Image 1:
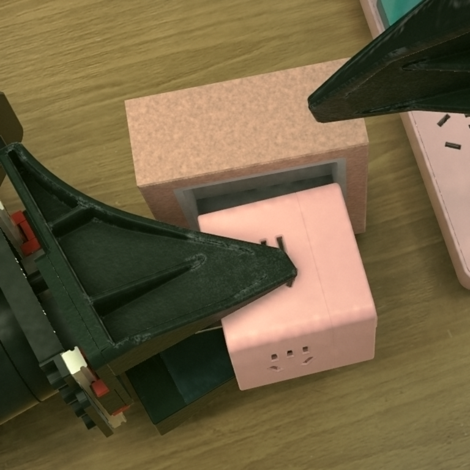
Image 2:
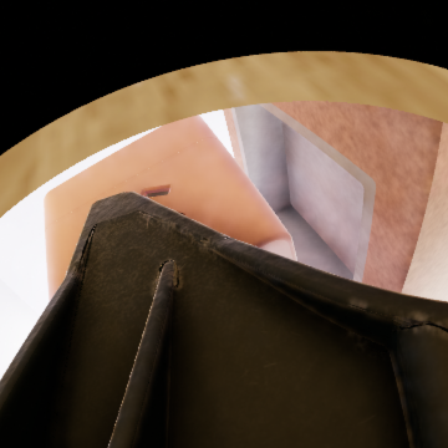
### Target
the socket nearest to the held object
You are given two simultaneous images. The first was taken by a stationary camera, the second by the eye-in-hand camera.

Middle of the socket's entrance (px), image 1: (265, 200)
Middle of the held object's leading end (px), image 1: (271, 225)
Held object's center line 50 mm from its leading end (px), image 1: (299, 334)
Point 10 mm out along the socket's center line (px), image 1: (269, 223)
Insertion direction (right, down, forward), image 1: [-0.16, -0.94, 0.29]
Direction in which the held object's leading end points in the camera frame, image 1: [-0.22, -0.88, 0.42]
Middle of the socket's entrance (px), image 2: (292, 209)
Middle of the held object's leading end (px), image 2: (260, 223)
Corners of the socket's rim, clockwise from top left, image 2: (228, 83), (364, 186), (342, 334), (257, 220)
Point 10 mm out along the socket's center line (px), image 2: (265, 223)
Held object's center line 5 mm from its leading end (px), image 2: (246, 230)
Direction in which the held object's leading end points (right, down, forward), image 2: [0.87, -0.46, -0.14]
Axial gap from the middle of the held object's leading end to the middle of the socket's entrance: 11.3 mm
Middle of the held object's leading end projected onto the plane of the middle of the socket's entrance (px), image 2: (291, 208)
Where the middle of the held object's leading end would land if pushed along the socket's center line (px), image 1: (267, 200)
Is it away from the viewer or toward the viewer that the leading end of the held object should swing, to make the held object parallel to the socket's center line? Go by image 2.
Away
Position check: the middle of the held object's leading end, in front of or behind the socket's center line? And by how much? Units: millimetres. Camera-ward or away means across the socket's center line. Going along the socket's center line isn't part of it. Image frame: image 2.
Behind, 0.6 mm
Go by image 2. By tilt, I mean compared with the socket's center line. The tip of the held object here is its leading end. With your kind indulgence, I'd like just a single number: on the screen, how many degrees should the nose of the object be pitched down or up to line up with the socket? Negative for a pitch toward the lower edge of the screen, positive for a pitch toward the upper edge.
-2.0°
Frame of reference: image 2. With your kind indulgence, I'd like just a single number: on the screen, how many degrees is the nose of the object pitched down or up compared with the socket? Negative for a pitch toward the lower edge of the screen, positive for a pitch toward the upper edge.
+2.0°
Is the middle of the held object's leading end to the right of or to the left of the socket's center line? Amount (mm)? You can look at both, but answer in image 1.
Right, 0.8 mm
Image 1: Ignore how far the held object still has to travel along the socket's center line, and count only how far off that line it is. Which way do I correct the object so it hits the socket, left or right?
left
